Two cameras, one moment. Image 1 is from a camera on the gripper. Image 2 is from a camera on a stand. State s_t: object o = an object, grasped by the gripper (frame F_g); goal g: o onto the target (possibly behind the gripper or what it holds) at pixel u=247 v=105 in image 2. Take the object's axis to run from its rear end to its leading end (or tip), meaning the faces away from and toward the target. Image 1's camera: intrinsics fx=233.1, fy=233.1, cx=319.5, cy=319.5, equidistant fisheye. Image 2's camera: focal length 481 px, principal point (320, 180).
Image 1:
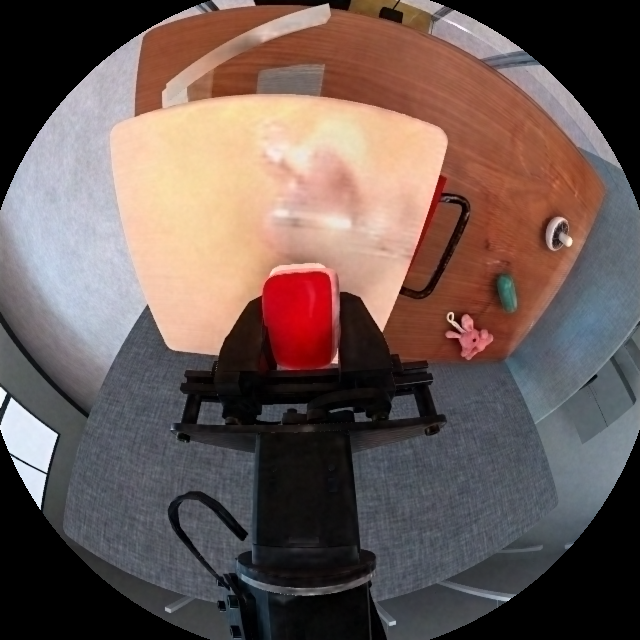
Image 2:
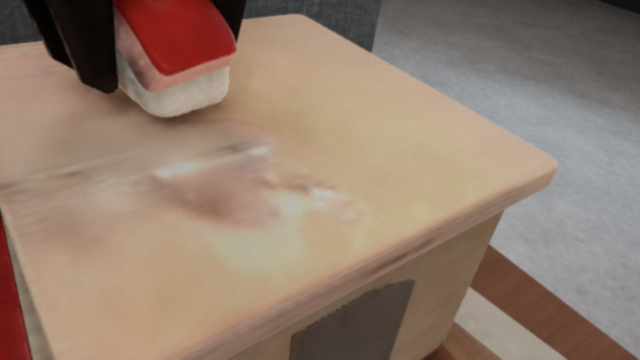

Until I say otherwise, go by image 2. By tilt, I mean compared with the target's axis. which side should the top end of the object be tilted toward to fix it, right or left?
left
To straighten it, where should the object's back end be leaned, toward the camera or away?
It should be leaned away from the camera.
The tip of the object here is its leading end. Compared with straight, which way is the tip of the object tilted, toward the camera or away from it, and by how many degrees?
Away from the camera, 4°
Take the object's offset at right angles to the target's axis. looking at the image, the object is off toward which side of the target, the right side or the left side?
the left side
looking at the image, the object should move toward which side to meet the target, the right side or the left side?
the right side
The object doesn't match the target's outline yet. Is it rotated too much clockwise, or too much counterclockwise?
It's rotated too much counterclockwise.
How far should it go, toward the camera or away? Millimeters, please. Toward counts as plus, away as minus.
+7 mm
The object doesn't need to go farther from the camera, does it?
No, it doesn't.
